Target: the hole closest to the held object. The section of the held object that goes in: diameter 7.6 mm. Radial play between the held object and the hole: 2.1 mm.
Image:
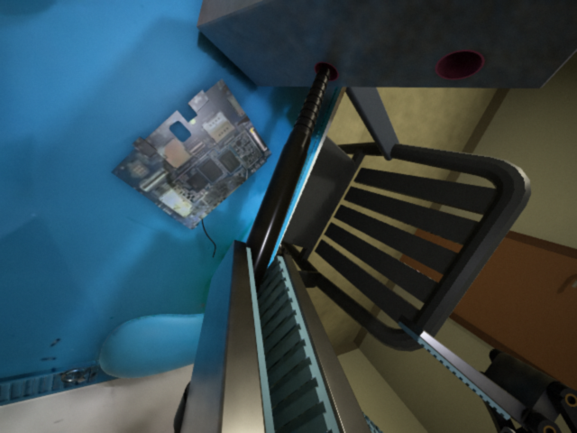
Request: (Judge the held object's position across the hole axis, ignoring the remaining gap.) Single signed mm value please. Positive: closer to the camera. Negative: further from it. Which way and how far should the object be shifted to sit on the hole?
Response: -2.1
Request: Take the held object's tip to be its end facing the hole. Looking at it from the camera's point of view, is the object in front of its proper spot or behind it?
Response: front
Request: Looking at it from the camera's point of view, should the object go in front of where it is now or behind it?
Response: behind
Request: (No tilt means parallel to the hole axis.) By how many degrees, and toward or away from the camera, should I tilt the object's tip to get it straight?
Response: 15 degrees, toward the camera.
